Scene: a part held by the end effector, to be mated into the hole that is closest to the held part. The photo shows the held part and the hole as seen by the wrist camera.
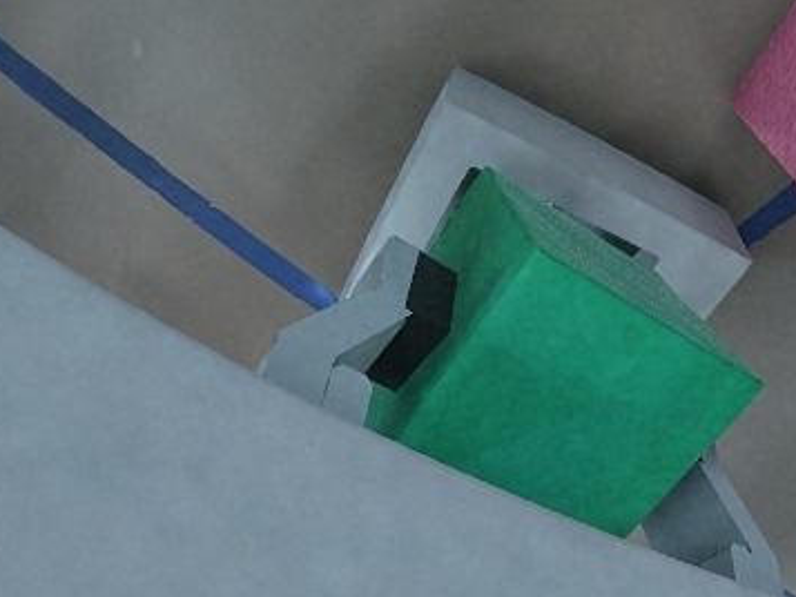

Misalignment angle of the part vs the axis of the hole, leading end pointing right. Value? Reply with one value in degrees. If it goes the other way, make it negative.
-8
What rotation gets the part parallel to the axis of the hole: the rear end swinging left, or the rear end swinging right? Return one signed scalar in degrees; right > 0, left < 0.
-8
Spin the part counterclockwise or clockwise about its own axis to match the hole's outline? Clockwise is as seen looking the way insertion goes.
Counterclockwise
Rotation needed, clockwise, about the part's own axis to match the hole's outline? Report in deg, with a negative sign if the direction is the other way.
-7
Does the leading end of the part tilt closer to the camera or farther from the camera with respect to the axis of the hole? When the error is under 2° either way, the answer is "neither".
Farther
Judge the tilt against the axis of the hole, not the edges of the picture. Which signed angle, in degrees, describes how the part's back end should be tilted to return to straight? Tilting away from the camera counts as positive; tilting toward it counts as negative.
+12°
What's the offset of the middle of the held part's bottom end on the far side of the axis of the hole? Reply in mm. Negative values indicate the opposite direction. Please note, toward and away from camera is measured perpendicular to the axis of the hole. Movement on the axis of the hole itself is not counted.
-10
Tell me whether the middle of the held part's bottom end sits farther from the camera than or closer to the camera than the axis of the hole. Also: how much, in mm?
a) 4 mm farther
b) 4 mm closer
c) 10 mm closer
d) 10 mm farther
c
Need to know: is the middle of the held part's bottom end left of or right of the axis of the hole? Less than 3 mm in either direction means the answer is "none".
none
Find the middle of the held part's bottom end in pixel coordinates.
(510, 317)
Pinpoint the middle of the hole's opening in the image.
(513, 299)
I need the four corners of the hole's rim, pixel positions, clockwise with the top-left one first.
(470, 164), (661, 258), (546, 405), (376, 336)
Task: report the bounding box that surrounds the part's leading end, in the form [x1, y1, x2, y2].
[358, 162, 660, 444]
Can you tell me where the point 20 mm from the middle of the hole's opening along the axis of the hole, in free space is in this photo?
(512, 350)
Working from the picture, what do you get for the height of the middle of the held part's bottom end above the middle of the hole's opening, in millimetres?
21
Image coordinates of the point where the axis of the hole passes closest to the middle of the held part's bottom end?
(512, 352)
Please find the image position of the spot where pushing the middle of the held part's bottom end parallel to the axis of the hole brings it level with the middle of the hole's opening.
(511, 265)
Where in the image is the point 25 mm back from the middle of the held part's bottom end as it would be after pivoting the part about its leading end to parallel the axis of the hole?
(509, 396)
